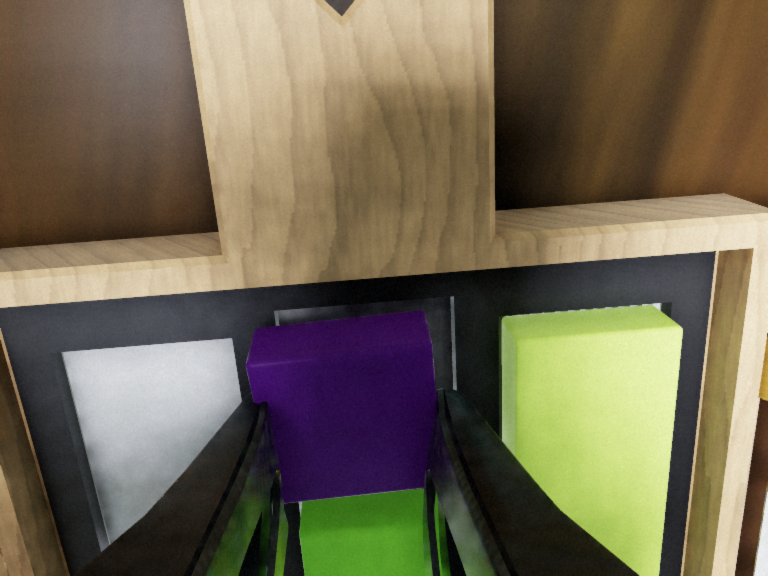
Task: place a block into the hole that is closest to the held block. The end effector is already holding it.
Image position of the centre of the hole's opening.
[370, 384]

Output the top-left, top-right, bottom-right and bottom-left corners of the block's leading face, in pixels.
[253, 326], [424, 307], [434, 443], [282, 460]

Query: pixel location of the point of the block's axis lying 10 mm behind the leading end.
[349, 425]

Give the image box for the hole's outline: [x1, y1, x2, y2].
[272, 295, 459, 466]

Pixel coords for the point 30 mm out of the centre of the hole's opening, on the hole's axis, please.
[379, 493]

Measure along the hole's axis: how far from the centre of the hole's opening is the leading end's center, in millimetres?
2 mm

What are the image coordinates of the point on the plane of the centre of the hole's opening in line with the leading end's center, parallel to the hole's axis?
[349, 382]

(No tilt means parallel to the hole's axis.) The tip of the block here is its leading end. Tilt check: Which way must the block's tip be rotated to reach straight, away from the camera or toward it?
The tip must be rotated 7° away from the camera.

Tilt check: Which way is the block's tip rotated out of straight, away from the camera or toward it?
The tip is rotated 7° toward the camera.

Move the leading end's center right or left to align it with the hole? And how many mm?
4 mm right

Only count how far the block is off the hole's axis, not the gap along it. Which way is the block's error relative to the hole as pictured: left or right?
Left

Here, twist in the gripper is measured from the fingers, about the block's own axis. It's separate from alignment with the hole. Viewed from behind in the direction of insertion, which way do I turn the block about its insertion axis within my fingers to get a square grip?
Clockwise

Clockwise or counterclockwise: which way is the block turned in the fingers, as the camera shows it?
counterclockwise

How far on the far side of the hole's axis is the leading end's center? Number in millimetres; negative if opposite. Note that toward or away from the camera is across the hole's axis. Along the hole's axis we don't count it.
-1
